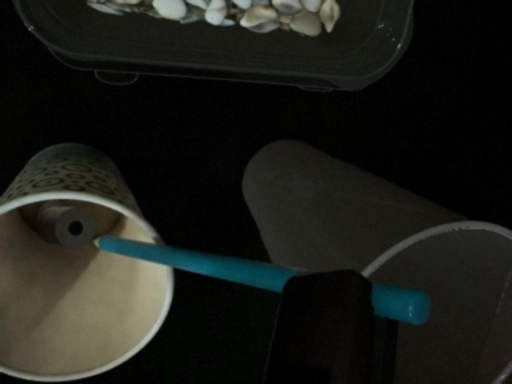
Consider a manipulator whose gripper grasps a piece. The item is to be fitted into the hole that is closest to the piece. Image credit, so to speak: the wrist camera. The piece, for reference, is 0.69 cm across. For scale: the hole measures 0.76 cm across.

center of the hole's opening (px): (75, 228)
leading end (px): (93, 240)
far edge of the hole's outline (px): (82, 229)
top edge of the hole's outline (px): (77, 220)
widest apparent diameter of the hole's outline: 15 px
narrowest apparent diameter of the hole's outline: 14 px
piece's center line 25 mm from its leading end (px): (115, 245)
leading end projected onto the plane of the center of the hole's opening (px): (69, 236)
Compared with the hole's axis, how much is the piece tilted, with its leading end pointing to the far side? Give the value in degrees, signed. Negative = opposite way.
1
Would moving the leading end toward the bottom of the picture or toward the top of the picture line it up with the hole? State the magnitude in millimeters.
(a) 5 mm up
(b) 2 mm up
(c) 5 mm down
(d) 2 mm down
a
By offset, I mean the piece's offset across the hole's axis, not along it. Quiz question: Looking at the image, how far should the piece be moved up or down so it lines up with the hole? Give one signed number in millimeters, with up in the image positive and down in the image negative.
+5 mm
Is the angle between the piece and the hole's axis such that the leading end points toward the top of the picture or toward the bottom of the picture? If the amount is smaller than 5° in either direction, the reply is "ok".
ok
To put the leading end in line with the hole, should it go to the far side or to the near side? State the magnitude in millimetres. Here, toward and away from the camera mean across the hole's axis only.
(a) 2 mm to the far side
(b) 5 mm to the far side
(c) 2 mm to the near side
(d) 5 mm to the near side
a
